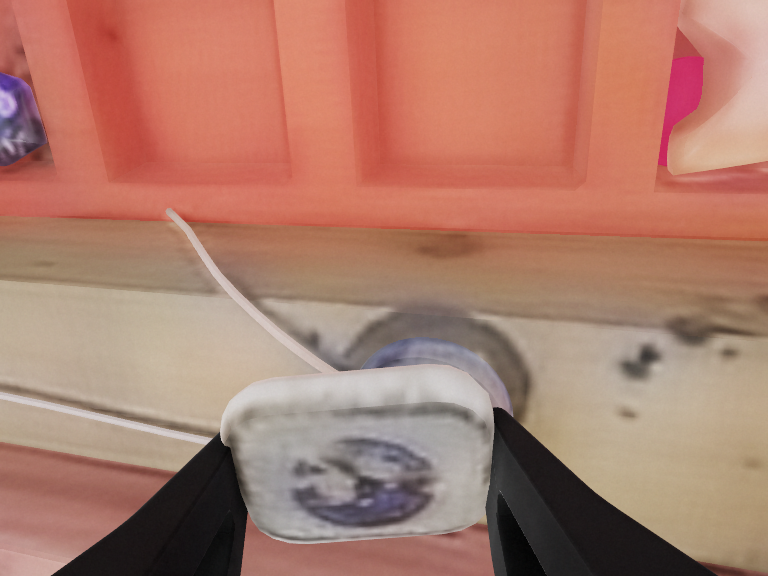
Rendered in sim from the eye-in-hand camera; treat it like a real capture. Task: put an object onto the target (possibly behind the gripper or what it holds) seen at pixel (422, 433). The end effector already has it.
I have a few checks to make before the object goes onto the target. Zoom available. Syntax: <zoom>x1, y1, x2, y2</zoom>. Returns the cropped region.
<zoom>200, 146, 630, 576</zoom>
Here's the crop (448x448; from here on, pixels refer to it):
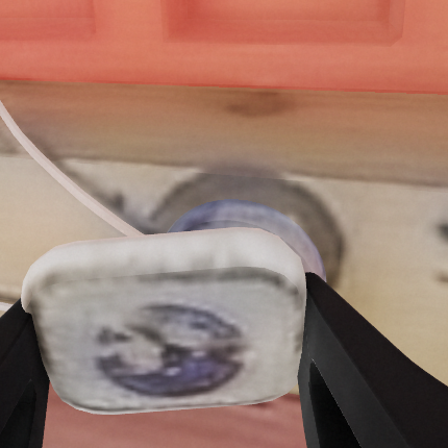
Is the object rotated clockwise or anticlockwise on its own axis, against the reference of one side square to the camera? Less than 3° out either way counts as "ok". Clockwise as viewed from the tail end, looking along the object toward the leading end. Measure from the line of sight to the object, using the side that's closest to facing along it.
anticlockwise
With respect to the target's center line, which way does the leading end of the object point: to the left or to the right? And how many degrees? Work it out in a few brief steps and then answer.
Leading end at [170, 301]
10 mm back along its center line: [170, 349]
If it were straight, that would be at [154, 338]
The difference has a component of 18.0 px to the right
At about 6.11 px/mm, that's 18.0 / 6.11 = 2.9 mm
Its tail end leans asin(2.9 / 10) = 17° that way, so its leading end points to the left
So: left, 17°
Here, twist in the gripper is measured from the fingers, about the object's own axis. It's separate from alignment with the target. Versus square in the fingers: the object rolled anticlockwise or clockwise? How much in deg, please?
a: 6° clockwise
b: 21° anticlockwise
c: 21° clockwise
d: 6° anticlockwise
d
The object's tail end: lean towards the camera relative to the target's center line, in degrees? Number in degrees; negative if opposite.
-9
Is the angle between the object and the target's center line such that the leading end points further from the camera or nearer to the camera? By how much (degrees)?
nearer, 9°
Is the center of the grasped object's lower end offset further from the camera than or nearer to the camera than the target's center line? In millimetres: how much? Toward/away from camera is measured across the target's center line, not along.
nearer, 4.9 mm
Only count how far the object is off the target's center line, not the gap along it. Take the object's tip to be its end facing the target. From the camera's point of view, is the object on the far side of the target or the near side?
The near side
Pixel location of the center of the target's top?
[232, 299]
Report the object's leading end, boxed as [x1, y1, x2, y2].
[25, 216, 292, 370]
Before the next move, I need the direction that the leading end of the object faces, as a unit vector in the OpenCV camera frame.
[-0.02, -0.60, 0.80]
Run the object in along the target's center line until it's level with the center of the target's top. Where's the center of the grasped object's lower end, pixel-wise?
[187, 261]
